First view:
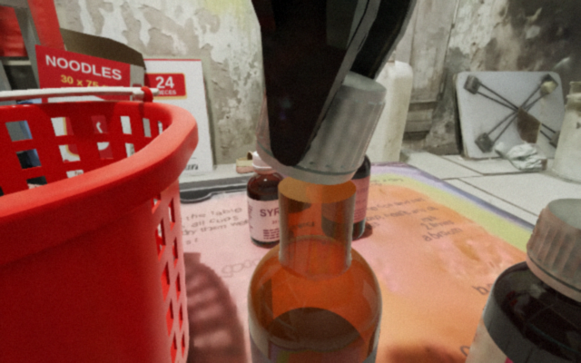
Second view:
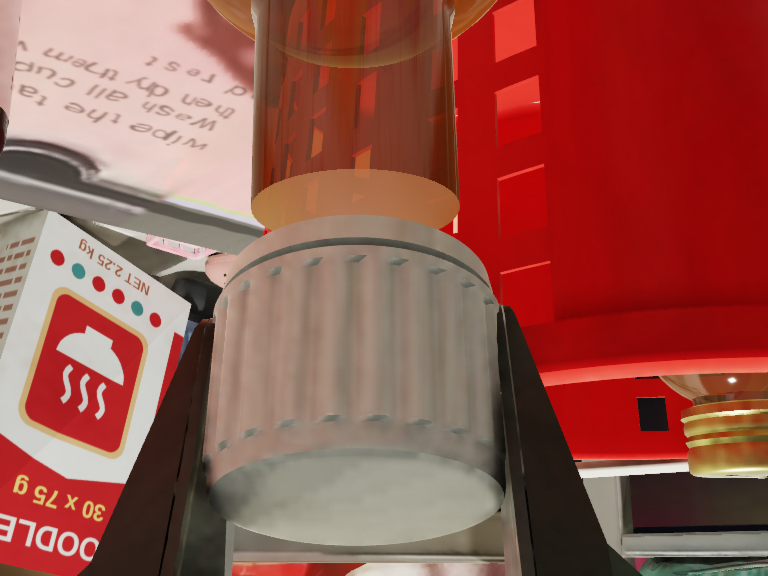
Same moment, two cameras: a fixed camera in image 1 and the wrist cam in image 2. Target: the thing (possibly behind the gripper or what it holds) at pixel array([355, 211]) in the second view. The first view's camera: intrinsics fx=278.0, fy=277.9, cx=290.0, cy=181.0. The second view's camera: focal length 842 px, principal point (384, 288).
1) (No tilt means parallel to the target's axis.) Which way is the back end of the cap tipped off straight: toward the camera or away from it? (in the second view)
The back end is tipped toward the camera.
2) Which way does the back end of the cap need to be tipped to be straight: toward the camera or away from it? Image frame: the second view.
The back end needs to be tipped away from the camera.
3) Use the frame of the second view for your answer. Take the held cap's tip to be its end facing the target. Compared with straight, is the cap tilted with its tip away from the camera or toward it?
It's tilted with its tip away from the camera.
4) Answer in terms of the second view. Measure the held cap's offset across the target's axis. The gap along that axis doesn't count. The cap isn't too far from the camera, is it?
Yes, it is.
